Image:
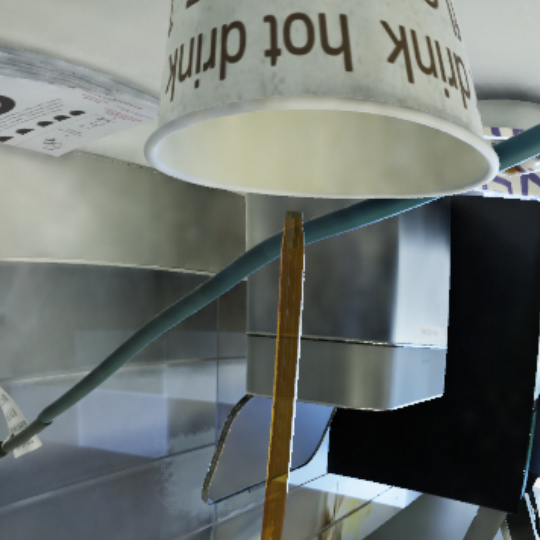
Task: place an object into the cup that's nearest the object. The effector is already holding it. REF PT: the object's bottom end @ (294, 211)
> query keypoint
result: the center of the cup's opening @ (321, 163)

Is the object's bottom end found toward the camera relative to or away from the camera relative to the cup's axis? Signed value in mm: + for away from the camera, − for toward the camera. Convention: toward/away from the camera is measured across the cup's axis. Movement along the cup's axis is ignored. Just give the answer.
-13

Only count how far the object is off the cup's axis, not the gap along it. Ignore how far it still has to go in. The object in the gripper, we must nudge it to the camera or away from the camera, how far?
Away from the camera, 13 mm.

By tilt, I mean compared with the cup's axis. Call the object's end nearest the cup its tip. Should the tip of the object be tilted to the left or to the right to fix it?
The tip should be tilted to the left.

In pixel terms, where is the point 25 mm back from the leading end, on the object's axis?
(289, 313)

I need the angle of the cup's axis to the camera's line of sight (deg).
74.4 degrees

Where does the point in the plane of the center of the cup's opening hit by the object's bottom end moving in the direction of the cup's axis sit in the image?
(293, 148)

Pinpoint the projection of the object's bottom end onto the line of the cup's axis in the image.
(322, 222)

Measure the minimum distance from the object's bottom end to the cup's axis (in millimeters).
14 mm
